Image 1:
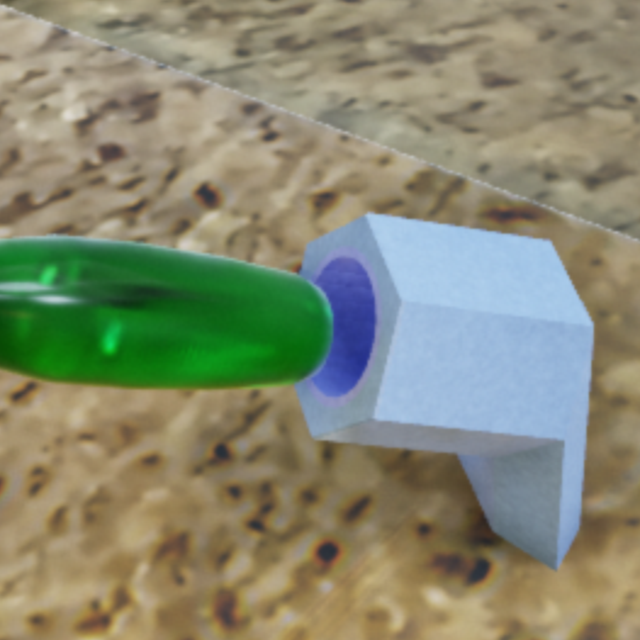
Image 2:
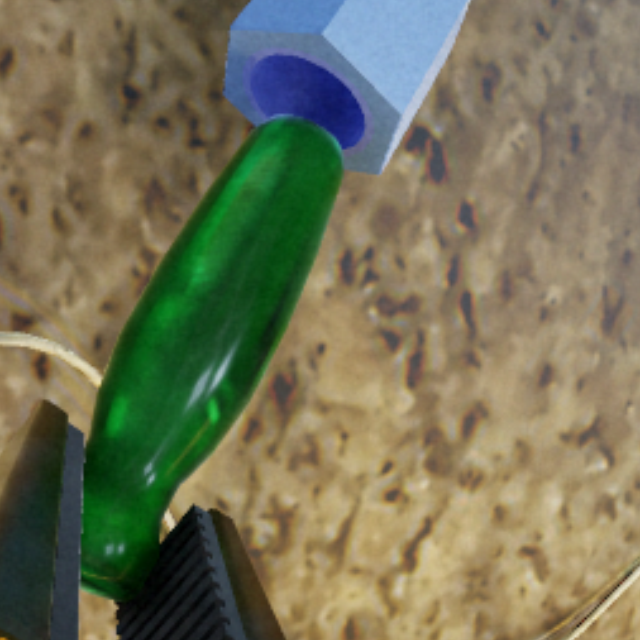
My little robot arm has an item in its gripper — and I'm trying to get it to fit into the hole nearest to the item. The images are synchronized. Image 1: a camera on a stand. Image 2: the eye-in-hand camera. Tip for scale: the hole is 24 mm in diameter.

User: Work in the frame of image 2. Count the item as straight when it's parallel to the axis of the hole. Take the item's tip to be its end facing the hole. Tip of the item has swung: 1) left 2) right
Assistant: 1
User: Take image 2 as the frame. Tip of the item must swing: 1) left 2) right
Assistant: 2
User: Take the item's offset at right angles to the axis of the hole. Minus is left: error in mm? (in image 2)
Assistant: 3.3 mm
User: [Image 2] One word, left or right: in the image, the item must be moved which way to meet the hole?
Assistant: left
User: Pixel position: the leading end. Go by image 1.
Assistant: [313, 332]
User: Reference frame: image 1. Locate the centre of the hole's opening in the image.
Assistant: [338, 326]
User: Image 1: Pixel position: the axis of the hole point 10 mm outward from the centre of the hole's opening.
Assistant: [287, 320]
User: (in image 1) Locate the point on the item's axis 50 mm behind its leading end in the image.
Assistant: [50, 307]
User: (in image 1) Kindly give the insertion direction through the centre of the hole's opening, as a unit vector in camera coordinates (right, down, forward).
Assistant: [0.91, 0.16, 0.38]
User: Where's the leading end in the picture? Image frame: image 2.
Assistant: [305, 137]
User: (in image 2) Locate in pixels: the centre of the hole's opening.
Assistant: [306, 104]
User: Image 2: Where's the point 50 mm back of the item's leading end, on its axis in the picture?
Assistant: [182, 373]
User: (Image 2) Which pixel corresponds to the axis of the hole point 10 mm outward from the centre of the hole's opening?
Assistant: [280, 141]
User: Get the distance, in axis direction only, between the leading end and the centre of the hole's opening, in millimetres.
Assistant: 6.3 mm
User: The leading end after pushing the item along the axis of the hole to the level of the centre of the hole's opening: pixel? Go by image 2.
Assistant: [321, 114]
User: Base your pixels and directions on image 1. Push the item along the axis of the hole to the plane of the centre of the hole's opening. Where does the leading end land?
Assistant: [346, 336]
